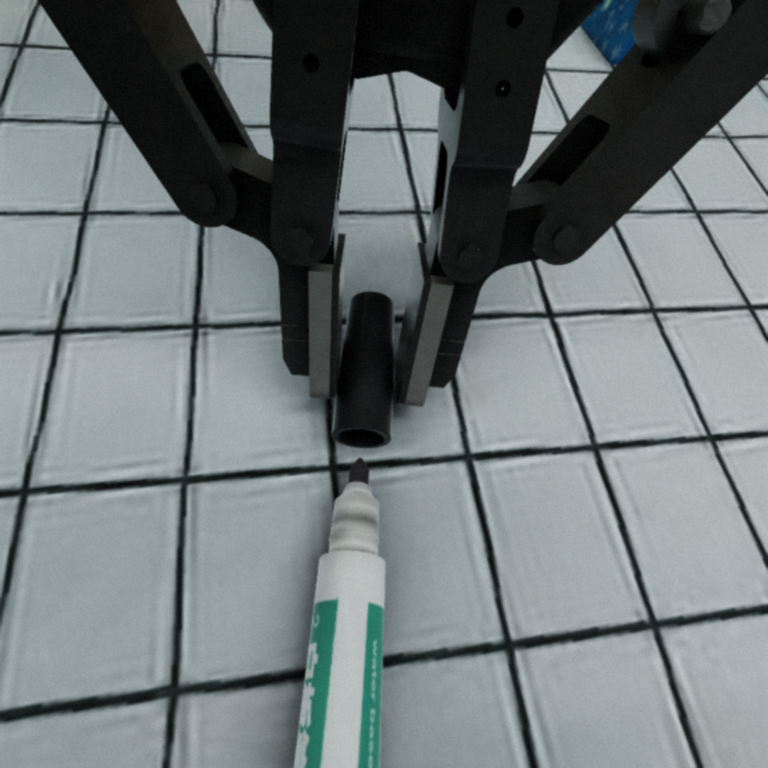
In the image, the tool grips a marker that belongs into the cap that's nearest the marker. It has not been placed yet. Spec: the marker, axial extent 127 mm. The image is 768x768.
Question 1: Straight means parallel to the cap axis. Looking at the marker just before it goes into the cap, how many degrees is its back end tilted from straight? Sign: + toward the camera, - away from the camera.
+10°
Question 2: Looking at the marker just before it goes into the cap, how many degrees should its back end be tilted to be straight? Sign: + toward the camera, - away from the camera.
-10°
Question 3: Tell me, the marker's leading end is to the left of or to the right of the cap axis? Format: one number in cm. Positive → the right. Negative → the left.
0.01
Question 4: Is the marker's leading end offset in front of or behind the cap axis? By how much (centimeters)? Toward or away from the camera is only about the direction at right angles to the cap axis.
behind, 0.03 cm
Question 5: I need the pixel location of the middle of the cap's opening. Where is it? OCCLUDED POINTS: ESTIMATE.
(361, 438)
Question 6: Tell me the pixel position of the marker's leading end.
(360, 458)
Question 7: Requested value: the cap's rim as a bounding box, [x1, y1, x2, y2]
[338, 429, 384, 446]
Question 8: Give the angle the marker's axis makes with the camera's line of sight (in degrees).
61°
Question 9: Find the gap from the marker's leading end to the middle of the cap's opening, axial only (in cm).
0.55 cm
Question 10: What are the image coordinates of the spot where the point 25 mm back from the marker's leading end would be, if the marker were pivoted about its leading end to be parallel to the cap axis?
(352, 561)
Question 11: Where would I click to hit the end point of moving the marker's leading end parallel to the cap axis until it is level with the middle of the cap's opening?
(361, 438)
